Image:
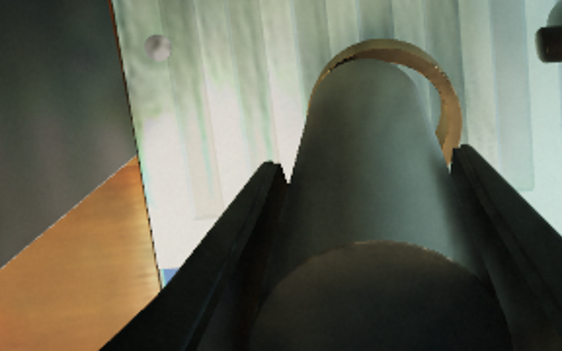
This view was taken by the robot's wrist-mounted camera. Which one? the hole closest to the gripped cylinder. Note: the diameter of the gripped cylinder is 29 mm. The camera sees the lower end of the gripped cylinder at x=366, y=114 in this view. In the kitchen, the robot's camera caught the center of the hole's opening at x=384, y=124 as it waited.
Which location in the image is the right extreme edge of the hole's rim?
x=448, y=121
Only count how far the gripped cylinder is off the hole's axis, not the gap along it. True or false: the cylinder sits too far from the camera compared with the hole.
False
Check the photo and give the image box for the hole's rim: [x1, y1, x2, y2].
[321, 63, 446, 183]
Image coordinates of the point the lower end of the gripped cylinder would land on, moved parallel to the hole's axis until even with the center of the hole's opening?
x=366, y=111
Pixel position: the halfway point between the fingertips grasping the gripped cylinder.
x=360, y=167
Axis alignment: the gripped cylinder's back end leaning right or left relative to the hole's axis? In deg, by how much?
Right, 1°
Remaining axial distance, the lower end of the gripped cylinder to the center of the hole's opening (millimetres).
1.9 mm
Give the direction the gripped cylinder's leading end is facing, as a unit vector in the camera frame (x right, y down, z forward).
[0.01, -0.18, 0.98]
